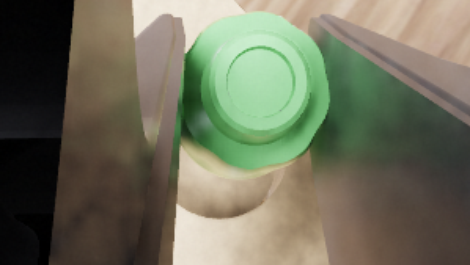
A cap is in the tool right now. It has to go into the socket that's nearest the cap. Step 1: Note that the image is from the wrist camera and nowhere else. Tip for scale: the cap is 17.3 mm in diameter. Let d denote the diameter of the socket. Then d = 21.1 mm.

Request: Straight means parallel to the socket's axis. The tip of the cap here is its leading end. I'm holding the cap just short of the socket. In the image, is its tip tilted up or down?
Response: Up
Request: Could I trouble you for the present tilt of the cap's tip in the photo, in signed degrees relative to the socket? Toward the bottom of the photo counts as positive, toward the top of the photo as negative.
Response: -5°
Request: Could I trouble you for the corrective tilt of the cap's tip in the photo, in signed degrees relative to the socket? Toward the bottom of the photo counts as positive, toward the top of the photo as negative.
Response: +5°
